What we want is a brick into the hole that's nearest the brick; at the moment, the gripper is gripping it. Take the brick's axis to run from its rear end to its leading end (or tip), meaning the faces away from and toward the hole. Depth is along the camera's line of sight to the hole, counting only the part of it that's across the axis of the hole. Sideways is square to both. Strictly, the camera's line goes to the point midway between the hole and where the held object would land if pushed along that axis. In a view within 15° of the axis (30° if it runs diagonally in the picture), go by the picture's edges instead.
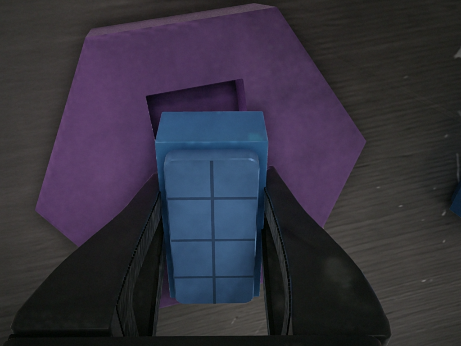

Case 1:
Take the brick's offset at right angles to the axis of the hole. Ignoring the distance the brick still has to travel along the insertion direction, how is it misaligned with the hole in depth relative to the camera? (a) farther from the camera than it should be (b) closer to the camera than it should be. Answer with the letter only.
a

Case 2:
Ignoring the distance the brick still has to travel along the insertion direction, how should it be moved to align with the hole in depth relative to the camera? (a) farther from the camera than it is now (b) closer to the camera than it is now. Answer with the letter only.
b

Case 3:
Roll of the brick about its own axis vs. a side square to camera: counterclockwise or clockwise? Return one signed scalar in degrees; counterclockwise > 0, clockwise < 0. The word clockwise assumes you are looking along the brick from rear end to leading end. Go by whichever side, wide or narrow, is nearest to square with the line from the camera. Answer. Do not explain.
1

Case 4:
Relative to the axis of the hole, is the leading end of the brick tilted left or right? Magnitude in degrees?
Right, 14°

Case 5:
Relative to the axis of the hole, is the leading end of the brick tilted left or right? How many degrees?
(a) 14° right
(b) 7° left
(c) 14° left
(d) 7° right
a

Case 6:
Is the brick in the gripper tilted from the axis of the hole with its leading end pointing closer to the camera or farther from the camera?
Closer

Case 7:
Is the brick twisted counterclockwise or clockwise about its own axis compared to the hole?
Clockwise

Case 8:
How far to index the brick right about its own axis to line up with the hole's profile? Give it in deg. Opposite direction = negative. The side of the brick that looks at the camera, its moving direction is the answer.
-7
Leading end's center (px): (213, 193)
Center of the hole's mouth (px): (209, 174)
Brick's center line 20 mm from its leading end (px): (213, 230)
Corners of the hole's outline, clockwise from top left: (145, 95), (243, 78), (262, 240), (179, 259)
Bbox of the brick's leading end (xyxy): [161, 110, 263, 259]
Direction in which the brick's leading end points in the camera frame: [-0.02, -0.55, 0.83]
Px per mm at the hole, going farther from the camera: 2.5
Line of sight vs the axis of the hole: 24°
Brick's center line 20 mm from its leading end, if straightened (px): (225, 219)
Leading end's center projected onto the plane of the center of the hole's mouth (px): (209, 182)
